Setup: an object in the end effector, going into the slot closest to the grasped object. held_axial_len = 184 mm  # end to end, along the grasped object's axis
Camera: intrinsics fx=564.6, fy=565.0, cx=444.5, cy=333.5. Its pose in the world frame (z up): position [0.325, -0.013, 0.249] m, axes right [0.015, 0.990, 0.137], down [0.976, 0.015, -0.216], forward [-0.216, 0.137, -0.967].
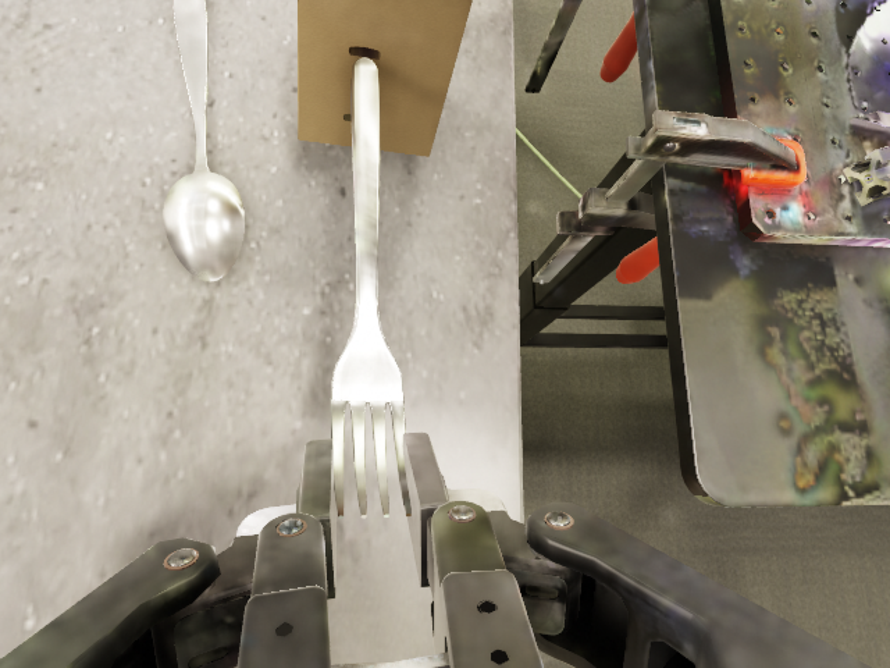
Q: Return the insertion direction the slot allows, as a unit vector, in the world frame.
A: [-0.97, 0.00, -0.25]
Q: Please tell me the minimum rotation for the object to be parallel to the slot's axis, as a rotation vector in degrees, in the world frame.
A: [0, 0, -1]
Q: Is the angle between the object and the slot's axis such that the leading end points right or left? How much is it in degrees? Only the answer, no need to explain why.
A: 1.2° left
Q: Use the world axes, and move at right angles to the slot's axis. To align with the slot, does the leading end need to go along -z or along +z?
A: +z
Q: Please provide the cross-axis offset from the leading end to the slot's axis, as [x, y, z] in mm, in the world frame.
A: [-0.4, -0.2, 1.5]
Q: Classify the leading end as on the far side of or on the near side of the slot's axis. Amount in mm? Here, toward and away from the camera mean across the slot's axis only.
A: 1.5 mm to the far side
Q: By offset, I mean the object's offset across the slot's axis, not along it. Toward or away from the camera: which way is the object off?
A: Away from the camera
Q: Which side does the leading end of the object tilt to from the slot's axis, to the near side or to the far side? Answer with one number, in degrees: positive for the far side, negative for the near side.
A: 0.5
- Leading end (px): [365, 59]
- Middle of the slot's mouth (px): [365, 52]
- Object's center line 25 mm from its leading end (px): [365, 102]
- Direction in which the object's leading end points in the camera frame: [-0.07, -0.89, 0.46]
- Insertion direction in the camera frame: [-0.05, -0.89, 0.45]
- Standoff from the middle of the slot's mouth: 2.4 mm
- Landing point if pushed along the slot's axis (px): [365, 55]
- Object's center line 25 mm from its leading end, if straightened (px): [364, 102]
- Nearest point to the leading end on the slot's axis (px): [364, 56]
